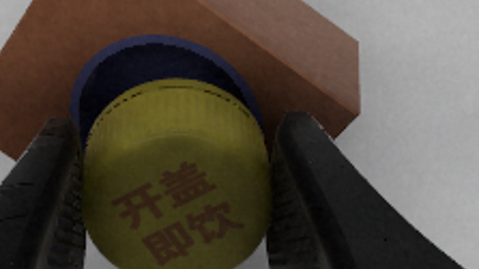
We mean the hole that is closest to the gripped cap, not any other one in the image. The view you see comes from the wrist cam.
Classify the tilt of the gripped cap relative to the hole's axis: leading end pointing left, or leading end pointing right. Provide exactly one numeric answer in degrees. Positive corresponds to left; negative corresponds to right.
12
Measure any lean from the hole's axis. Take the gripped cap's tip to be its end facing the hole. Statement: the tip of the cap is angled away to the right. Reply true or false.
false
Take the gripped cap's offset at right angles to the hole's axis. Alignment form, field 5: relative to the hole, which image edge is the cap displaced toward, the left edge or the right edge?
Right edge
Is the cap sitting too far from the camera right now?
Yes
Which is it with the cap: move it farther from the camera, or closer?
Move it closer to the camera, 2 mm.
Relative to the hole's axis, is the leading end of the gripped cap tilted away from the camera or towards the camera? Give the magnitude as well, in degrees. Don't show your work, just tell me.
4° away
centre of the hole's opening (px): [163, 125]
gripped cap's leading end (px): [175, 157]
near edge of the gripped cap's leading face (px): [205, 81]
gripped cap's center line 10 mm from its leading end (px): [176, 192]
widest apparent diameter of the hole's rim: 179 px
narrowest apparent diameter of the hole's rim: 150 px
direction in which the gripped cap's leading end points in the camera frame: [0.00, -0.40, 0.92]
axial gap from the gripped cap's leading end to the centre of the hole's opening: 5 mm
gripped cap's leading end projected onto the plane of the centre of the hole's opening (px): [181, 141]
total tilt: 13°
